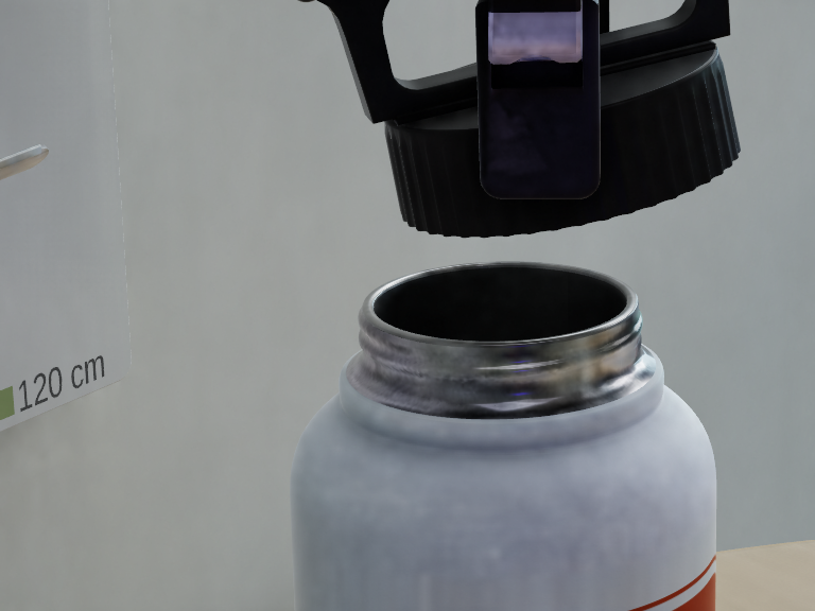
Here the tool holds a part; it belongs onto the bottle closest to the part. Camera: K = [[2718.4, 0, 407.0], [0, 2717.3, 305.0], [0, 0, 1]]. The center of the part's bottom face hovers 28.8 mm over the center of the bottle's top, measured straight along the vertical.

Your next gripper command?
Tilt the part's tail end 10 deg right, pivoting on its bottom. Move the part 15 mm left and 14 mm away from the camera. Then guide it straight on.

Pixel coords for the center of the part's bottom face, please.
(570, 181)

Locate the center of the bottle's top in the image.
(499, 299)

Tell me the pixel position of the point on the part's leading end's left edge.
(401, 214)

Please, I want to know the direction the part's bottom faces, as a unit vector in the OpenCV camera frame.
[0.21, 0.94, 0.29]

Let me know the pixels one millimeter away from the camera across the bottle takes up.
1.4

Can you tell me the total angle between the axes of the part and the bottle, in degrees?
10 deg
